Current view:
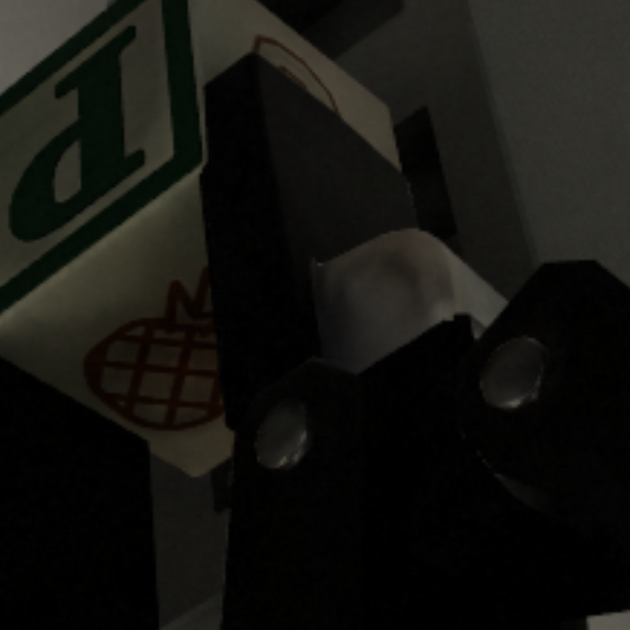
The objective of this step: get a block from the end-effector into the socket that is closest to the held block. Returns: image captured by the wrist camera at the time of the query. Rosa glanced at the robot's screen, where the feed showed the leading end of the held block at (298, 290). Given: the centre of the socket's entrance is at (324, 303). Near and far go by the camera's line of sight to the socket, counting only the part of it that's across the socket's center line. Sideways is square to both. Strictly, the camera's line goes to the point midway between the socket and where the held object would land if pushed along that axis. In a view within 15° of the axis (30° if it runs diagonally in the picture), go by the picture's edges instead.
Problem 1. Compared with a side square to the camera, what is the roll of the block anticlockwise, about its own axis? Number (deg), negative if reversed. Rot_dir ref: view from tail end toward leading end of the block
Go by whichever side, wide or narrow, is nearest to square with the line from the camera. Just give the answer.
-33
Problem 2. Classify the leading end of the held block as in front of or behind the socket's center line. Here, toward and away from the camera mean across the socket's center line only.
in front
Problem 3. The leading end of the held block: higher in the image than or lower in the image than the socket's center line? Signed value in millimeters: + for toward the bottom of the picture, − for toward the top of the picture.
0.4
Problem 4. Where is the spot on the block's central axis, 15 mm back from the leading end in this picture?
(190, 216)
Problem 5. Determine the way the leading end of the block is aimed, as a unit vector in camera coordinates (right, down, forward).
[0.62, 0.48, 0.62]
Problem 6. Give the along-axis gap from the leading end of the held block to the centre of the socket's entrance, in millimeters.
6.1
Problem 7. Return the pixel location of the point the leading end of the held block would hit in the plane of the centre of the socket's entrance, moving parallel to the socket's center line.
(338, 318)
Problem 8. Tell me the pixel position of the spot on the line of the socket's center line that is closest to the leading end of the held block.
(284, 275)
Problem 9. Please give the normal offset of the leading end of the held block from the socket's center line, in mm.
3.3
